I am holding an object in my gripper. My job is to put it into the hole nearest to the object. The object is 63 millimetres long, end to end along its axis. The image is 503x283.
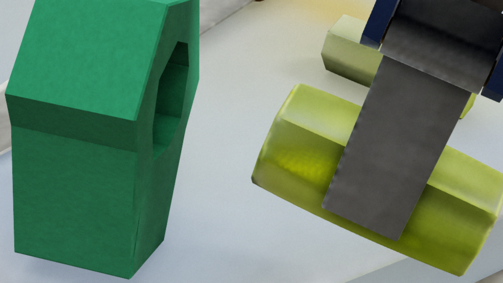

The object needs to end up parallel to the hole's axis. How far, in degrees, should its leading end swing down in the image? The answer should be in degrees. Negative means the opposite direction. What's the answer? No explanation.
14
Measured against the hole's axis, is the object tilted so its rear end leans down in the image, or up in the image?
down
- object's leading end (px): (276, 127)
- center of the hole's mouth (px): (171, 97)
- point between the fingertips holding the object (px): (377, 182)
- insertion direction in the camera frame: [-0.97, -0.20, 0.15]
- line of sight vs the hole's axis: 76 degrees
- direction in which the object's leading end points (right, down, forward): [-0.89, -0.43, 0.13]
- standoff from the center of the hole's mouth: 31.1 mm
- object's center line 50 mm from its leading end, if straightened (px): (454, 164)
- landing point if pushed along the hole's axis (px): (171, 105)
